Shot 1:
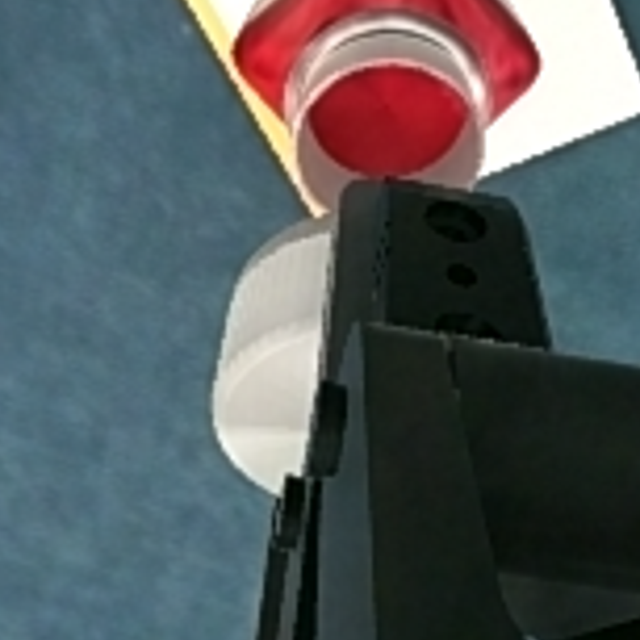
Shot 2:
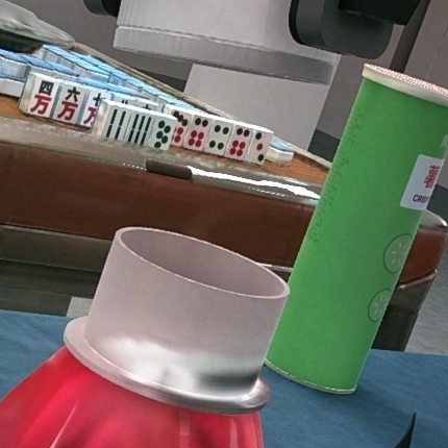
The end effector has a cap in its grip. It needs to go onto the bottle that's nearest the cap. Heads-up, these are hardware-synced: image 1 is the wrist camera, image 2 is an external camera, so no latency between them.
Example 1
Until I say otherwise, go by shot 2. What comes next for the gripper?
Swing the cap's tail end 8.6° right and 5.5° towards the camera, pivoting on its leading end. Move the cap 8.4 mm right and 6.9 mm towards the camera. Then push it straight on.
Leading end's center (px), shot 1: [375, 315]
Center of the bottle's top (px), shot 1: [388, 151]
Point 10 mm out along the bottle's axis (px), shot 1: [389, 176]
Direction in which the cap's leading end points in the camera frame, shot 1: [0.04, -0.56, 0.83]
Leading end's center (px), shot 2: [221, 67]
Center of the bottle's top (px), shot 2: [203, 260]
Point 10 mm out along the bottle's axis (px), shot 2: [220, 210]
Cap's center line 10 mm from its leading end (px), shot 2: [231, 12]
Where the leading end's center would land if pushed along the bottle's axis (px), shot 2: [163, 238]
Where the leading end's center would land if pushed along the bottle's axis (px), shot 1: [373, 204]
